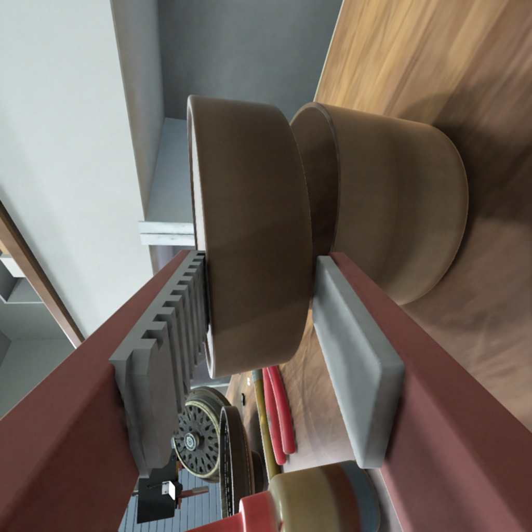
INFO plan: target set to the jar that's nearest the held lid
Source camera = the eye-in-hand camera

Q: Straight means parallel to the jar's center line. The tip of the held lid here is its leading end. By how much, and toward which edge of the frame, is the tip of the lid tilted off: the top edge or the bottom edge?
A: 5° toward the top edge

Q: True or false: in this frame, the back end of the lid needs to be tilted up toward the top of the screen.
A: True

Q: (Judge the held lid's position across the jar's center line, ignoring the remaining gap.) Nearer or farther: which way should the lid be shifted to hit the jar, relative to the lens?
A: Farther

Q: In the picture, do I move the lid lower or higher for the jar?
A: Move it higher in the picture.

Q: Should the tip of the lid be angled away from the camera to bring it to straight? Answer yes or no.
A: no

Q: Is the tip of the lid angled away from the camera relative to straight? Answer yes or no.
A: yes

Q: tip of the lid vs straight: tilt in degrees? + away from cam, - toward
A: +2°
